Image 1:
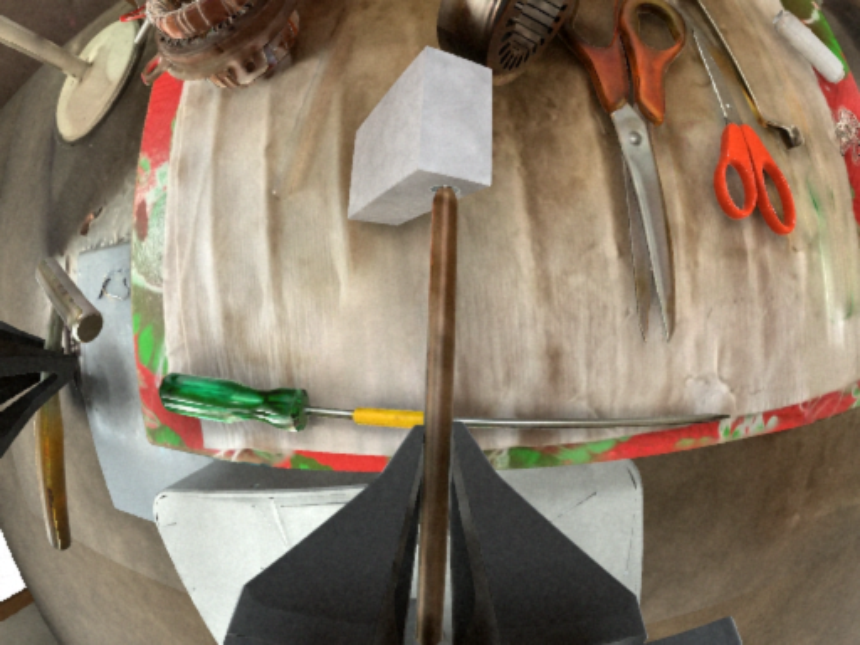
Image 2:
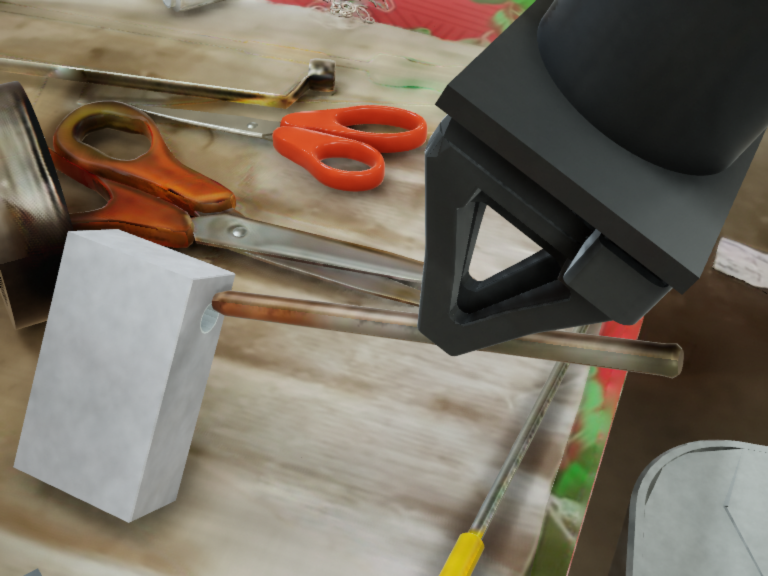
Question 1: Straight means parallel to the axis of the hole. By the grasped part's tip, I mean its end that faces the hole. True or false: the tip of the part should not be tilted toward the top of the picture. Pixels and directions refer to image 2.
False
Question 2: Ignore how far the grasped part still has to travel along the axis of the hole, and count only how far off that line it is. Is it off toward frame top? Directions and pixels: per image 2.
Yes
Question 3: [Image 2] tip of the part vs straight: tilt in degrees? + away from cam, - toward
+10°
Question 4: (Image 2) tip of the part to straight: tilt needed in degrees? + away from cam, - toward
-10°
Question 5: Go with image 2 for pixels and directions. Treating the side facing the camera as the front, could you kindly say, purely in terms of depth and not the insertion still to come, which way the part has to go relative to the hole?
Toward the back
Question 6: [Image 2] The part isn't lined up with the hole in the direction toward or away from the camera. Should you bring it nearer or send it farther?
Farther
